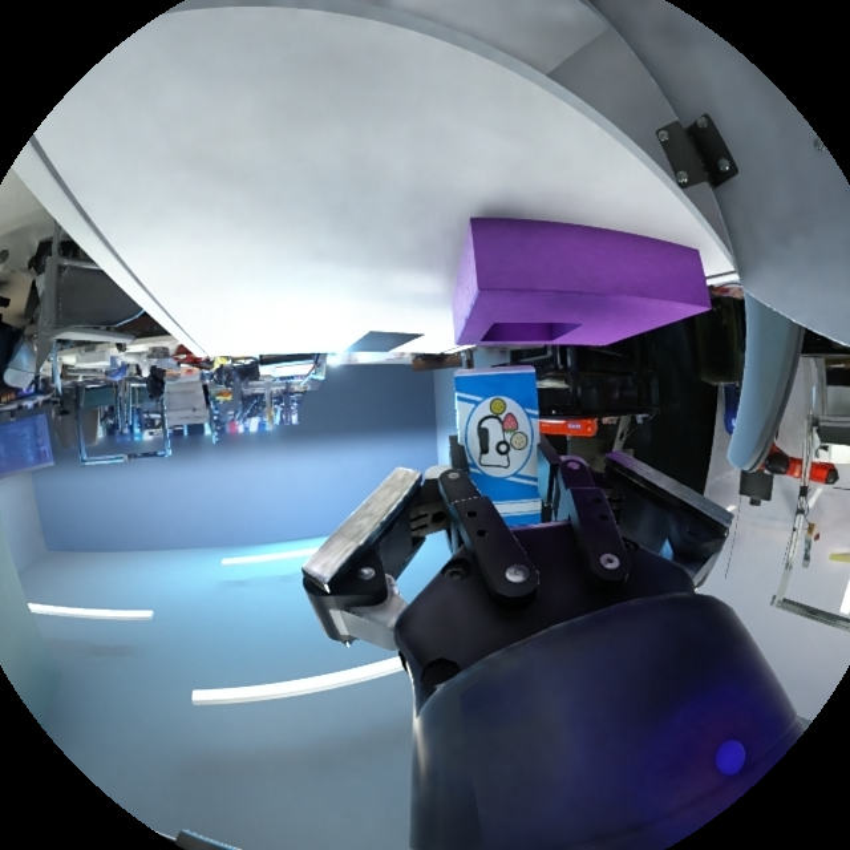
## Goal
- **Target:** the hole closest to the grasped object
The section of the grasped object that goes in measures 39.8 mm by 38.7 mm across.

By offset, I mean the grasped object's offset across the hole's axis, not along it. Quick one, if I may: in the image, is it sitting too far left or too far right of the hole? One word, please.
left
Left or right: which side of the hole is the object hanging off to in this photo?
left
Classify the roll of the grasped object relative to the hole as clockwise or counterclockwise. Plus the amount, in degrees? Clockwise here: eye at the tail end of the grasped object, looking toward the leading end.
6° counterclockwise
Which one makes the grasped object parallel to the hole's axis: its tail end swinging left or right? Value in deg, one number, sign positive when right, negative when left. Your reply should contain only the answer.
-1
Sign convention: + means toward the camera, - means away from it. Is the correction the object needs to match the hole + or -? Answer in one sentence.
The correction is +.
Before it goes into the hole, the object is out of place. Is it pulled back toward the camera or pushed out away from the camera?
Pushed out
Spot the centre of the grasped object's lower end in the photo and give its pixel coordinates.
(491, 370)
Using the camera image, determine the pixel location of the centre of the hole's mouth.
(528, 332)
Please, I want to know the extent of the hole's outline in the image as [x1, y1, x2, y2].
[479, 322, 585, 341]
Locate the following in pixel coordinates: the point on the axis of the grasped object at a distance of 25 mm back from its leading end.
(495, 419)
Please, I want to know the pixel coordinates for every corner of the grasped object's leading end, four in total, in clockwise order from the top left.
(454, 369), (535, 364), (521, 372), (456, 376)
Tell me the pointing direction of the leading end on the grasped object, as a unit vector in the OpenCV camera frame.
[-0.08, -1.00, -0.06]
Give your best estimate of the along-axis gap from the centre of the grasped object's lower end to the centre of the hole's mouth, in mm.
17
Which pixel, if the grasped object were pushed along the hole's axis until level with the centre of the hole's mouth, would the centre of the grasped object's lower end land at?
(489, 339)
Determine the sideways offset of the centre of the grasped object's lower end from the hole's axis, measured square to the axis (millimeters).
22
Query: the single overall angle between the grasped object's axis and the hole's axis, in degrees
1
